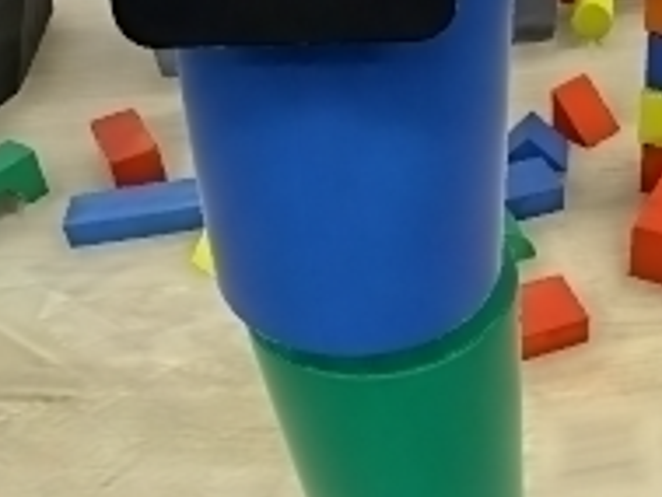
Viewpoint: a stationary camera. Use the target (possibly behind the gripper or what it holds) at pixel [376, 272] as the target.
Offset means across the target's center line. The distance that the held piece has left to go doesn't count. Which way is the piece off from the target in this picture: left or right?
left
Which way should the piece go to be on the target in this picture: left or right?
right
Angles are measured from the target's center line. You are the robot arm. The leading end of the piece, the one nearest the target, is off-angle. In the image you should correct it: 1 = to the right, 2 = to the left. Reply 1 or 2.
1
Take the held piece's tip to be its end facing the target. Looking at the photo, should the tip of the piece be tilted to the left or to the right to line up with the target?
To the right.
